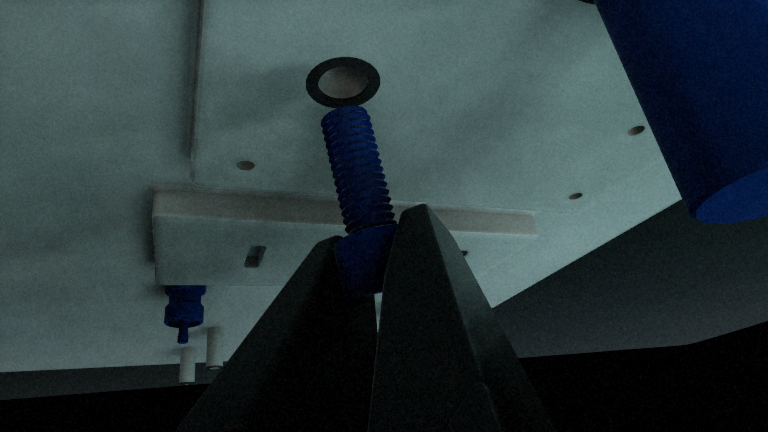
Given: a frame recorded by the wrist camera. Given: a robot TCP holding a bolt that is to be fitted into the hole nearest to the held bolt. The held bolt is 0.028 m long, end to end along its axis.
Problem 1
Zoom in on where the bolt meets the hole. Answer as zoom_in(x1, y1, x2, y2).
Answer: zoom_in(150, 0, 480, 330)
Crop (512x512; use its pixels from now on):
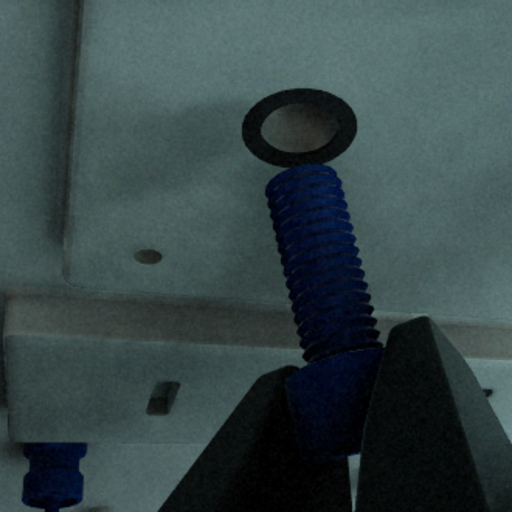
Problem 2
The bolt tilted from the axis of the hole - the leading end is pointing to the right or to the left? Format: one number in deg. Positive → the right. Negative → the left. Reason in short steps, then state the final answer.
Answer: Leading end at (302, 183)
20 mm back along its center line: (345, 363)
If it were straight, that would be at (321, 353)
The difference has a component of 24.1 px to the right
At about 10.37 px/mm, that's 24.1 / 10.37 = 2.3 mm
Its rear end leans asin(2.3 / 20) = 7° that way, so its leading end points to the left
Final answer: -7
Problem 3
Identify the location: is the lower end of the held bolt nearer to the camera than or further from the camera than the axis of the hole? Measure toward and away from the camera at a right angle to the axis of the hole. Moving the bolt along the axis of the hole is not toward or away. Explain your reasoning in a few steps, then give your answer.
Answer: Leading end at (302, 183), hole at (299, 131)
Gap along the axis ≈ 9.2 mm
Pushed straight in, it lands at (295, 117)
Its miss has a component of 14.4 px nearer to the camera
Scale that way ≈ 6.21 px/mm
Offset = 14.4 / 6.21 = 2.3 mm
Final answer: Nearer
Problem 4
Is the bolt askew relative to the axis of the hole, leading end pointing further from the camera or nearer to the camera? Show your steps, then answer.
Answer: If it were straight, the bolt would be seen about 52° from end-on
It's seen about 64° from end-on
Its rear end leans 64 - 52 = 12° further from the camera, so its leading end points nearer to the camera
Final answer: Nearer
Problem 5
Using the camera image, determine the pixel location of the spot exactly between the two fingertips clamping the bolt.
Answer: (371, 357)
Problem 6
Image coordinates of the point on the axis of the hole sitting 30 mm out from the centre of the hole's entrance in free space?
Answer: (326, 371)
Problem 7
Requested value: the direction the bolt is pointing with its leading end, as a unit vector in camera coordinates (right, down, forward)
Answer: [-0.24, -0.94, 0.25]
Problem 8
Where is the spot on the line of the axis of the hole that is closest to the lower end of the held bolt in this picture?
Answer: (307, 196)
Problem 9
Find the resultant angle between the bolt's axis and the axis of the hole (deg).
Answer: 13
